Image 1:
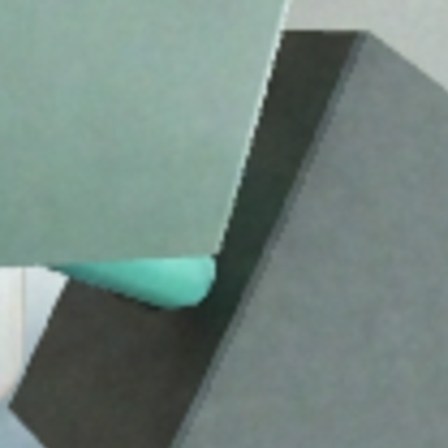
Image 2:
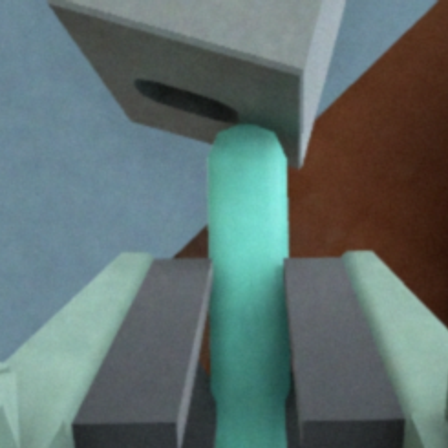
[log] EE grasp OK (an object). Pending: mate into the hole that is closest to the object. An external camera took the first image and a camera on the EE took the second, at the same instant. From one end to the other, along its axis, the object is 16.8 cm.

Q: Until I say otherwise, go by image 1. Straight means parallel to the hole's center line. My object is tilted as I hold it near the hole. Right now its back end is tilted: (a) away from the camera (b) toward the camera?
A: b
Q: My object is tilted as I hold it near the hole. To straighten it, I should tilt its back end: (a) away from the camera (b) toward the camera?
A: a
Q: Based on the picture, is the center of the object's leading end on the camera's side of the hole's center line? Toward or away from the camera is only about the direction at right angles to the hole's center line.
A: Yes
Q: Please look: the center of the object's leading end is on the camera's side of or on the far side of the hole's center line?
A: Camera's side
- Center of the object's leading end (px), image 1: [185, 271]
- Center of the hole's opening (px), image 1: [147, 251]
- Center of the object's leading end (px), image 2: [246, 126]
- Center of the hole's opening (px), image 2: [187, 102]
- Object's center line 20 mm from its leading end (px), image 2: [248, 282]
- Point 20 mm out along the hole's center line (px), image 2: [149, 253]
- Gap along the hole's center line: 0.9 mm
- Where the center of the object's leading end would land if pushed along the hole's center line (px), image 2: [248, 119]
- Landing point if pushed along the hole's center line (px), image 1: [194, 275]
